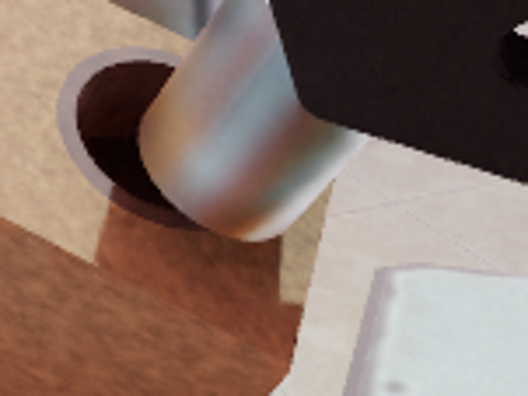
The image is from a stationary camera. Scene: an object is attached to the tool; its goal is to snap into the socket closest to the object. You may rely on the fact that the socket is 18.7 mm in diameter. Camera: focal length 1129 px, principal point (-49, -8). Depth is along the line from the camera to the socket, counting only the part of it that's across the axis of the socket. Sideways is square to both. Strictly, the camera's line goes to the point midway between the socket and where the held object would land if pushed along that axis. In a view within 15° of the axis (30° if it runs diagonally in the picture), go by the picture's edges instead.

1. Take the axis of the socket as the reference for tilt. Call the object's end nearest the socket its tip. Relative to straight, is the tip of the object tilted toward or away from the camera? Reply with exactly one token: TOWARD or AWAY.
TOWARD
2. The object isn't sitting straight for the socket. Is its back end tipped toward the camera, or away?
Away
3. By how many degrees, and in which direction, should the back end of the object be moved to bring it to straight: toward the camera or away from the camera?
6.3°, toward the camera
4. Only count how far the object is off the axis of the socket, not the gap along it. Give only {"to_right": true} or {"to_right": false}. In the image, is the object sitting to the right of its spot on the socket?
{"to_right": true}
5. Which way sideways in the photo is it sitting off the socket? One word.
right
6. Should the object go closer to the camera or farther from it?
Farther
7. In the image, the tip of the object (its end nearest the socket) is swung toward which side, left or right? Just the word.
left
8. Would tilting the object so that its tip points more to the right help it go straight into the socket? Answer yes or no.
yes
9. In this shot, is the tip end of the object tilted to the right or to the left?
It's tilted to the left.
